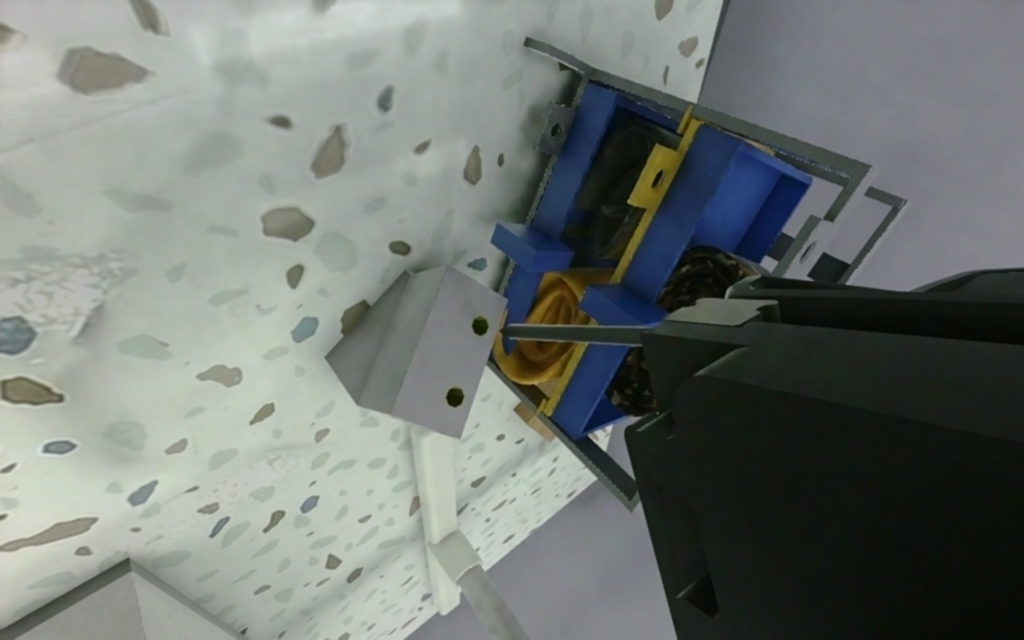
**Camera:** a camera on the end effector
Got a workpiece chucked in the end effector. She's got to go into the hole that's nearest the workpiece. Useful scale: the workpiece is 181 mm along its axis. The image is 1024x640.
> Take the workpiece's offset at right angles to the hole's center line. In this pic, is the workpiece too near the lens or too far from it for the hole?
Too far

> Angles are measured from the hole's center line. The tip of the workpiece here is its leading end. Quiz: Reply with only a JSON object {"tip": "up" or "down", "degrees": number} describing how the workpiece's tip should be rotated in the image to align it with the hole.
{"tip": "down", "degrees": 3}

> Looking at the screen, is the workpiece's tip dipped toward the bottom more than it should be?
No

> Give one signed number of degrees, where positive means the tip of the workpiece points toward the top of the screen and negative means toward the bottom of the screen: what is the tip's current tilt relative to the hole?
3

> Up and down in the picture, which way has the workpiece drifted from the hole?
Down

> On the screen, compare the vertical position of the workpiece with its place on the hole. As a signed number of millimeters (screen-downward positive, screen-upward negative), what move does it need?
-3.0 mm

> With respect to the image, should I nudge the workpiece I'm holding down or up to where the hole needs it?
up
